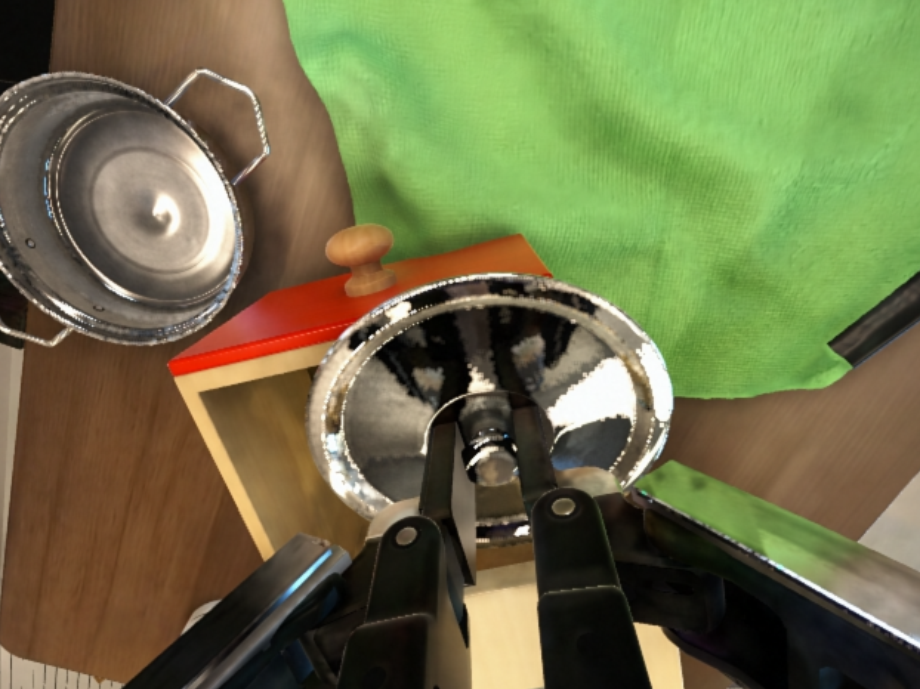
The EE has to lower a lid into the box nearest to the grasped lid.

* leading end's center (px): (489, 431)
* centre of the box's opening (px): (416, 510)
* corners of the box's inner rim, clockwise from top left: (196, 392), (540, 314), (596, 606), (325, 654)
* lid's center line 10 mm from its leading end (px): (492, 457)
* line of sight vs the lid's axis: 44°
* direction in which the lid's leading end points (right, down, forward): [-0.04, -0.57, 0.82]
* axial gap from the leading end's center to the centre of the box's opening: 11.5 mm
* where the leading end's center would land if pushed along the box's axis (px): (487, 411)
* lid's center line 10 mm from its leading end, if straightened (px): (490, 451)
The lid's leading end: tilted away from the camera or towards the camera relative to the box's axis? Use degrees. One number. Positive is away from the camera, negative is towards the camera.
-13
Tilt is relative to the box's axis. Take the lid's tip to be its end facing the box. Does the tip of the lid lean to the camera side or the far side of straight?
It leans to the camera side, by 13°.
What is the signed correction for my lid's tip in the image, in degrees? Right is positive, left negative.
3°
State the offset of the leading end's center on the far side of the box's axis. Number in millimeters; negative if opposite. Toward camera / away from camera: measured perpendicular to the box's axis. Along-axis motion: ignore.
-37.6
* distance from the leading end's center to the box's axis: 42.9 mm
